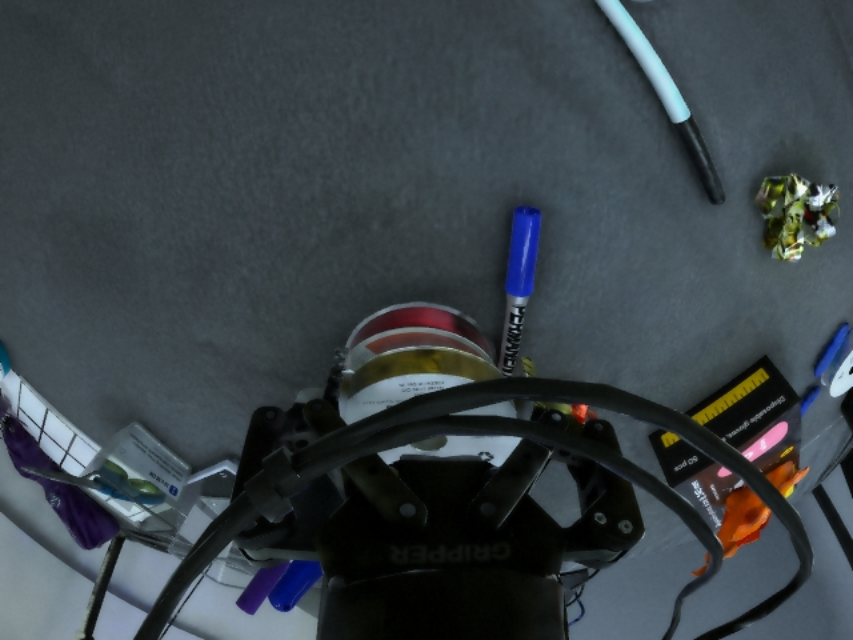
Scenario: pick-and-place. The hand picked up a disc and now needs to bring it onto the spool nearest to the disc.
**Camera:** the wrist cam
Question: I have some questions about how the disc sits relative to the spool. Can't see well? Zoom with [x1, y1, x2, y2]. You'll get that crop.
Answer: [290, 220, 590, 520]
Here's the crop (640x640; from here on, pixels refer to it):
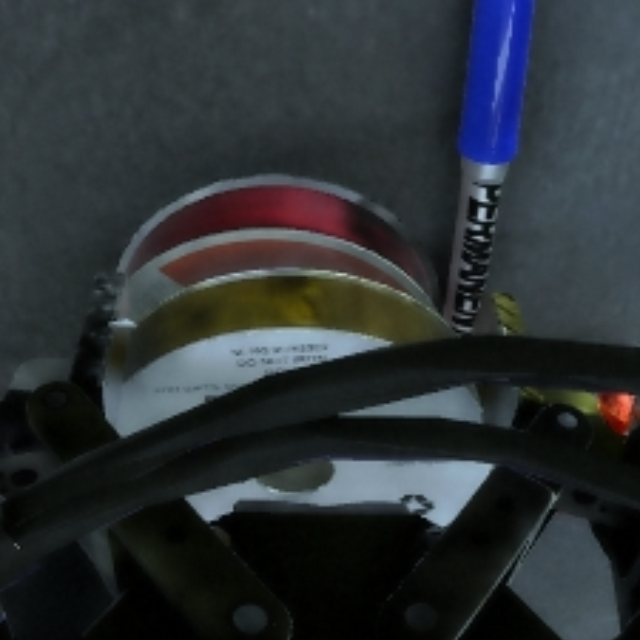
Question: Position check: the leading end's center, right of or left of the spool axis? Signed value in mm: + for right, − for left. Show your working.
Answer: Leading end at (290, 408), spool at (271, 376)
Gap along the axis ≈ 13.2 mm
Pushed straight on, it lands at (291, 373)
Its miss has a component of 19.7 px right
Scale that way ≈ 3.61 px/mm
Offset = 19.7 / 3.61 = 5.5 mm
Final answer: 5.5
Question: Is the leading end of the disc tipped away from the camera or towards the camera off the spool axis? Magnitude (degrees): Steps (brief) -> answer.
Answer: Leading end at (290, 408)
20 mm back along its center line: (289, 469)
If it were straight, that would be at (288, 468)
The difference has a component of 1.7 px away from the camera
At about 2.44 px/mm, that's 1.7 / 2.44 = 0.7 mm
Its back end leans asin(0.7 / 20) = 2° that way, so its leading end points towards the camera
Final answer: 2 deg towards
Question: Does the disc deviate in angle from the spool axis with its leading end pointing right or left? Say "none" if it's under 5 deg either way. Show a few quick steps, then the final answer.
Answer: Leading end at (290, 408)
20 mm back along its center line: (289, 469)
If it were straight, that would be at (288, 468)
The difference has a component of 1.4 px right
At about 4.03 px/mm, that's 1.4 / 4.03 = 0.3 mm
Its back end leans asin(0.3 / 20) = 1° that way, so its leading end points left
Final answer: none
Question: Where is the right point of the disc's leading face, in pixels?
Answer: (473, 411)
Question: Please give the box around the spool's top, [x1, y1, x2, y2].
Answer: [97, 233, 449, 482]
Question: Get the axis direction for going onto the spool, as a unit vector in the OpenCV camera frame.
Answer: [0.03, -0.57, 0.82]
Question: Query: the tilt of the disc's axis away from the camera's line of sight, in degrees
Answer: 50
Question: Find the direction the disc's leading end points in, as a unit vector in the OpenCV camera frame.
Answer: [0.01, -0.59, 0.80]
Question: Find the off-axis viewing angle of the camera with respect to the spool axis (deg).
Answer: 46
